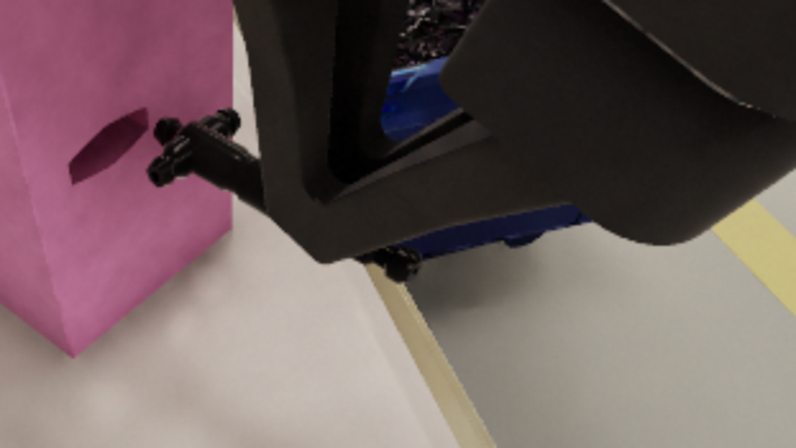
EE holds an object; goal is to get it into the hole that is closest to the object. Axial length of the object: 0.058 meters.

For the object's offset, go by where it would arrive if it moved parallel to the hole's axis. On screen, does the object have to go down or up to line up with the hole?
Down

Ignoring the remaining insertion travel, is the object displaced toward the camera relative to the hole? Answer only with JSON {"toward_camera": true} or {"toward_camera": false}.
{"toward_camera": false}

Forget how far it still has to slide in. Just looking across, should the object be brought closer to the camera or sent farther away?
closer

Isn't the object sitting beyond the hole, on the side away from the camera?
Yes

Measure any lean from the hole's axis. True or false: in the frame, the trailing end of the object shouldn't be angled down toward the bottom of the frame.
True
